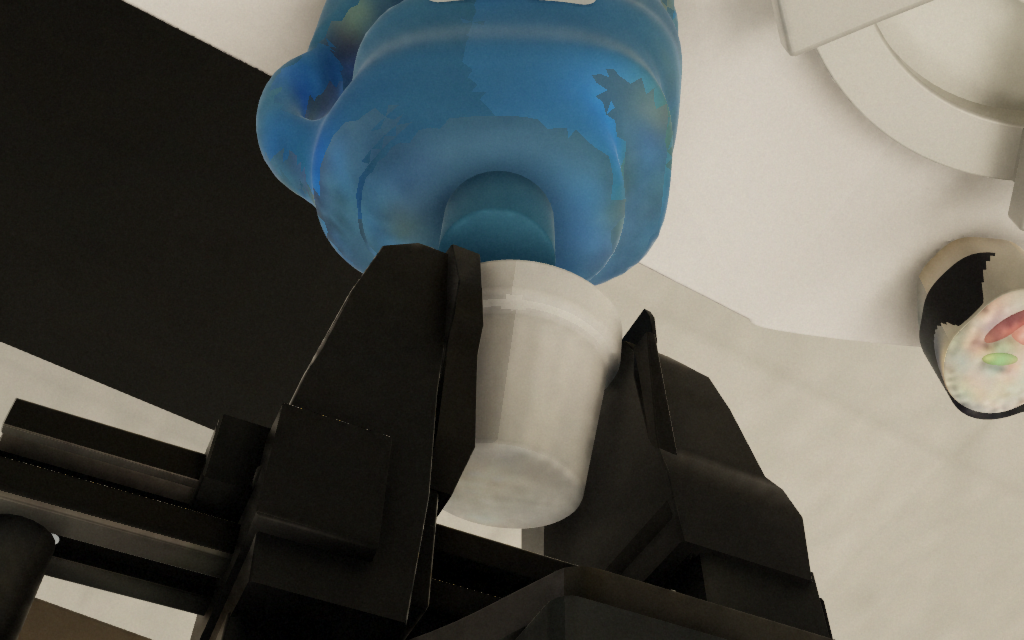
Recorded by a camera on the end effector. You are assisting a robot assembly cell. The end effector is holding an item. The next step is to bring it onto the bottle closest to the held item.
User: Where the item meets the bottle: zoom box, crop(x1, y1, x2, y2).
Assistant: crop(280, 130, 790, 640)
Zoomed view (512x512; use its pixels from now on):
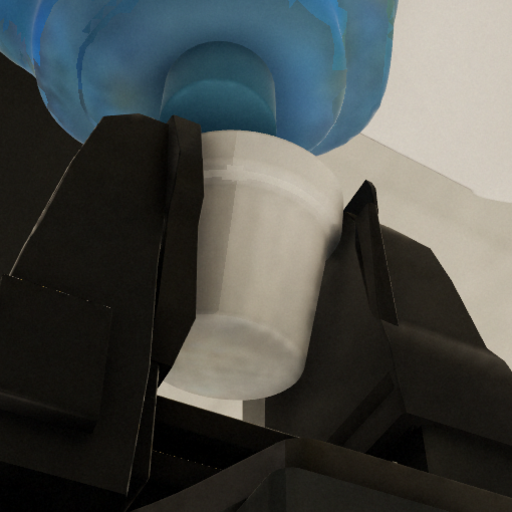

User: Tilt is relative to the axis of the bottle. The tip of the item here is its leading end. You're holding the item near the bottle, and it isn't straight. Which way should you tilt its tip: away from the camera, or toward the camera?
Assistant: away

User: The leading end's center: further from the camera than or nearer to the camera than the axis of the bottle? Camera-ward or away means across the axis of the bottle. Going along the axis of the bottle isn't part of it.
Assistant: further

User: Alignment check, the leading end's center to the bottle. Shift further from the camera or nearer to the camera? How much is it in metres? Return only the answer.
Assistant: 0.0044 m nearer

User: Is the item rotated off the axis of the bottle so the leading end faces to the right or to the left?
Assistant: right
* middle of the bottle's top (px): (217, 133)
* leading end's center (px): (244, 194)
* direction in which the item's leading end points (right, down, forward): [0.12, -0.78, 0.62]
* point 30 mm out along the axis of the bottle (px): (210, 268)
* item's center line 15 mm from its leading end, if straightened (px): (244, 263)
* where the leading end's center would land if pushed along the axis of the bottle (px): (244, 163)
